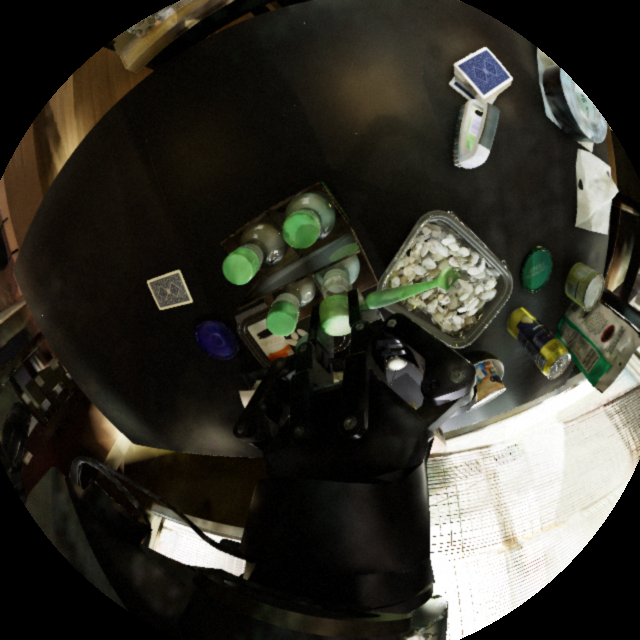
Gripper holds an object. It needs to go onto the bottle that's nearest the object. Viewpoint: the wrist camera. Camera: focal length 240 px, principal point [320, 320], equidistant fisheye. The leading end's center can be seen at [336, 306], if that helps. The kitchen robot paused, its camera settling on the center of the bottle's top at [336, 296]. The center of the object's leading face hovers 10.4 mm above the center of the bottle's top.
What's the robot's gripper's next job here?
Tilt the object's tail end 6° left and 22° towards the camera, pivoting on its leading end. Move the object 2.5 mm towards the camera. Then guide it straight on.
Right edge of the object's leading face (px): [354, 304]
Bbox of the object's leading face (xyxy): [319, 294, 353, 317]
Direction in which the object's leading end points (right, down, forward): [-0.07, -0.80, 0.60]
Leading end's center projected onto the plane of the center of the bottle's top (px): [336, 299]
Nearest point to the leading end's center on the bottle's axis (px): [337, 303]
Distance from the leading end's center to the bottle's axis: 2.5 mm
